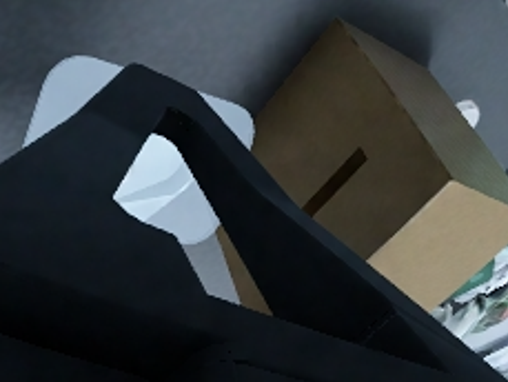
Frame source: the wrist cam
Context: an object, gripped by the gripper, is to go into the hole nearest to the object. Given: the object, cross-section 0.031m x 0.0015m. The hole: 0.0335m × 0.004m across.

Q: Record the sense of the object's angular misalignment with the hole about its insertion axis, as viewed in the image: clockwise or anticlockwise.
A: anticlockwise

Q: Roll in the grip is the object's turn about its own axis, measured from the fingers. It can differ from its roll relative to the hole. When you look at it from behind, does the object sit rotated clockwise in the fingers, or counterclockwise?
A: counterclockwise

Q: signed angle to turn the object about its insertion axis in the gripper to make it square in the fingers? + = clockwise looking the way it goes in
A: +27°

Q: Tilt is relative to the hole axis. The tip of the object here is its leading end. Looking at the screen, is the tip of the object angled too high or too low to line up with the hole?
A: Too high

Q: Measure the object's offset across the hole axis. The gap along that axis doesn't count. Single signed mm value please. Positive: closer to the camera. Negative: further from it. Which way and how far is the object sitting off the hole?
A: -8
